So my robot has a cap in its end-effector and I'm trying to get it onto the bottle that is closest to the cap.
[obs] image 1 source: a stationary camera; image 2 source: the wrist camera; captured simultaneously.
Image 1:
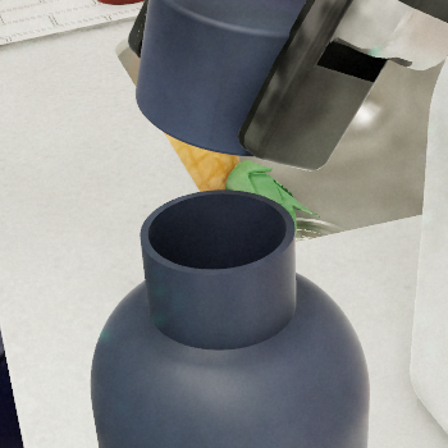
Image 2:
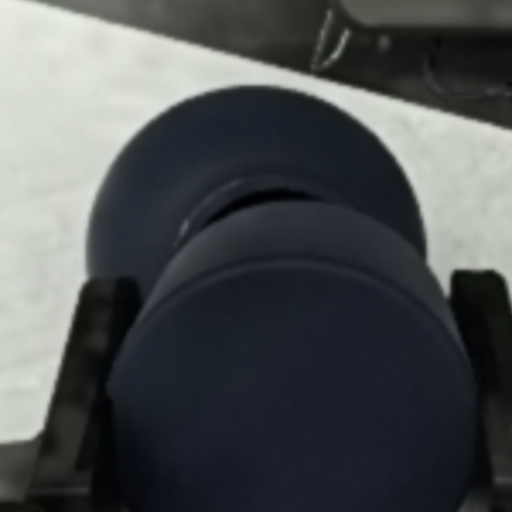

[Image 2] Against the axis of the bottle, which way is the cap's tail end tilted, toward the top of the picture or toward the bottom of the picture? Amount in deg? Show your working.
Leading end at [300, 351]
20 mm back along its center line: [295, 412]
If it were straight, that would be at [319, 382]
The difference has a component of 29.4 px toward the bottom of the picture
At about 8.28 px/mm, that's 29.4 / 8.28 = 3.6 mm
Its tail end leans asin(3.6 / 20) = 10° that way, so its leading end points toward the top of the picture
Final answer: down, 10°
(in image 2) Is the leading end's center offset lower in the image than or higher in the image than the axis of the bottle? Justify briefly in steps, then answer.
Leading end at [300, 351], bottle at [280, 288]
Gap along the axis ≈ 30.6 mm
Pushed straight on, it lands at [279, 318]
Its miss has a component of 30.3 px toward the bottom of the picture
Scale that way ≈ 5.97 px/mm
Offset = 30.3 / 5.97 = 5.1 mm
Final answer: lower
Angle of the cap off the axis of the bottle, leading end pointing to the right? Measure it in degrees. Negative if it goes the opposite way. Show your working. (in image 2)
Leading end at [300, 351]
20 mm back along its center line: [295, 412]
If it were straight, that would be at [319, 382]
The difference has a component of 24.3 px to the left
At about 8.45 px/mm, that's 24.3 / 8.45 = 2.9 mm
Its tail end leans asin(2.9 / 20) = 8° that way, so its leading end points to the right
Final answer: +8
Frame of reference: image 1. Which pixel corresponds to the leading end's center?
[229, 108]
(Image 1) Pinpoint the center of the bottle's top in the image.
[216, 229]
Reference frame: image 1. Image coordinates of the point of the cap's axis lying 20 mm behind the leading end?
[247, 24]
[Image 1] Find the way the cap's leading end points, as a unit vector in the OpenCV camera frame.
[-0.07, 0.80, 0.59]
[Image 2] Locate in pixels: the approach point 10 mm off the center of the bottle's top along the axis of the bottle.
[286, 295]
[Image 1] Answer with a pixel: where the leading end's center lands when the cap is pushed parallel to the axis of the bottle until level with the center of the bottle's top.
[235, 223]
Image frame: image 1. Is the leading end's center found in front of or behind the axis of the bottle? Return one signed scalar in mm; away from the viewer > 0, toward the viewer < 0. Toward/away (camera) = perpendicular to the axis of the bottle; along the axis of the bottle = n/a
+2.3
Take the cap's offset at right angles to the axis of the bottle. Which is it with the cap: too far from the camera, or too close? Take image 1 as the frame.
Too far from the camera, 2.3 mm.
